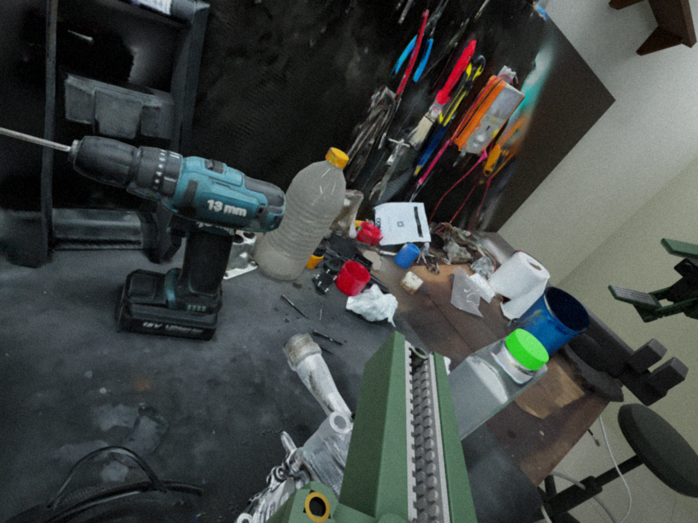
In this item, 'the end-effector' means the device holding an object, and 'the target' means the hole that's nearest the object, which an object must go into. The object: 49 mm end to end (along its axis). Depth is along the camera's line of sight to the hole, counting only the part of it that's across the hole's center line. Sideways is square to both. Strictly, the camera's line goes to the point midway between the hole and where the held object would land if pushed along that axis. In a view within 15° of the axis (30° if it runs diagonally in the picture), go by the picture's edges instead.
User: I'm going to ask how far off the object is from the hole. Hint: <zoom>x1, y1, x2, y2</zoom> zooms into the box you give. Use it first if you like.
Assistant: <zoom>280, 390, 380, 490</zoom>
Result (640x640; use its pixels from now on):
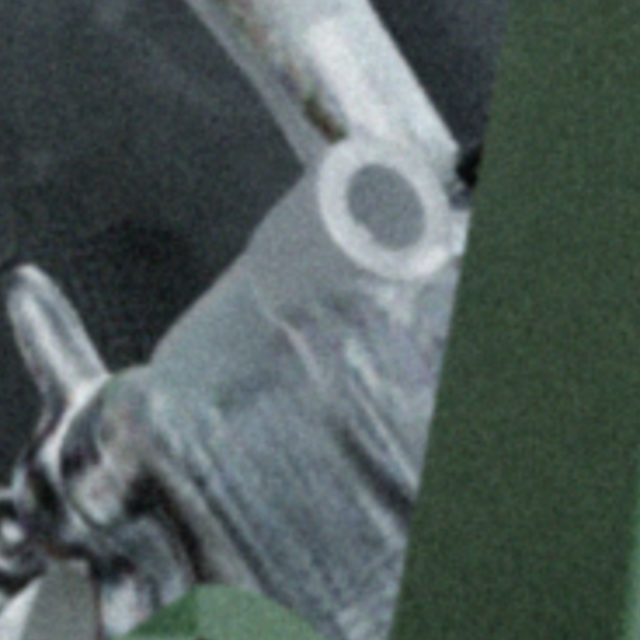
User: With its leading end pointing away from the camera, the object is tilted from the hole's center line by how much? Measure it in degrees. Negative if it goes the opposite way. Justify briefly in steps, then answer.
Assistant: Leading end at [484, 186]
10 mm back along its center line: [559, 107]
If it were straight, that would be at [558, 110]
The difference has a component of 3.1 px away from the camera
At about 10.38 px/mm, that's 3.1 / 10.38 = 0.3 mm
Its rear end leans asin(0.3 / 10) = 2° that way, so its leading end points towards the camera
So: -2
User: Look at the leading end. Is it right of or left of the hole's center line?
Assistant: Right
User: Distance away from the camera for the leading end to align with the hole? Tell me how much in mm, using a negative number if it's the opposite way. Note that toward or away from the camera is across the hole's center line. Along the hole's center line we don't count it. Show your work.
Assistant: Leading end at [484, 186], hole at [387, 205]
Gap along the axis ≈ 12.3 mm
Pushed straight in, it lands at [400, 274]
Its miss has a component of 36.6 px towards the camera
Scale that way ≈ 10.58 px/mm
Offset = 36.6 / 10.58 = 3.5 mm
So: 3.5
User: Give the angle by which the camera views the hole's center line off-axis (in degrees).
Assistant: 43°
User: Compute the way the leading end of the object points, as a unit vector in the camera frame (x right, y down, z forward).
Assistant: [-0.50, 0.72, 0.47]
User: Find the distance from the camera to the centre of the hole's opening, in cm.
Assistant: 20.7 cm
